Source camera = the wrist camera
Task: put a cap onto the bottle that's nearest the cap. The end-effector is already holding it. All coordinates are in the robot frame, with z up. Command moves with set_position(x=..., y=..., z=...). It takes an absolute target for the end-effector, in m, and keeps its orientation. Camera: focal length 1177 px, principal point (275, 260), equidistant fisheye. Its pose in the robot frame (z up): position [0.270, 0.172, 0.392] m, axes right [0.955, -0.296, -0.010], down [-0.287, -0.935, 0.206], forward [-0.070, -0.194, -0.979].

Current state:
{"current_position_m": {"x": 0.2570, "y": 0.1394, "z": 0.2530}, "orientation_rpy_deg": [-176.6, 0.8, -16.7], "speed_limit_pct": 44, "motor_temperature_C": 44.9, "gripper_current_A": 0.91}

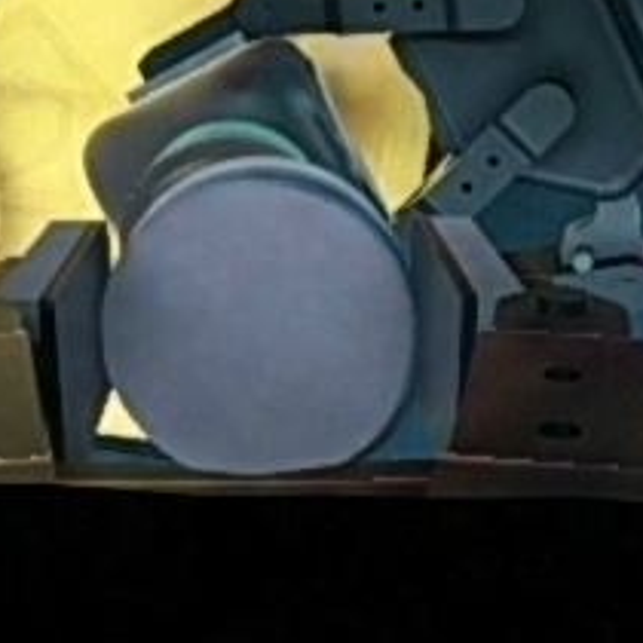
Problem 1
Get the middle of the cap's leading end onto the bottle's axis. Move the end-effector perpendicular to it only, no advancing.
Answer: set_position(x=0.2494, y=0.1398, z=0.2530)
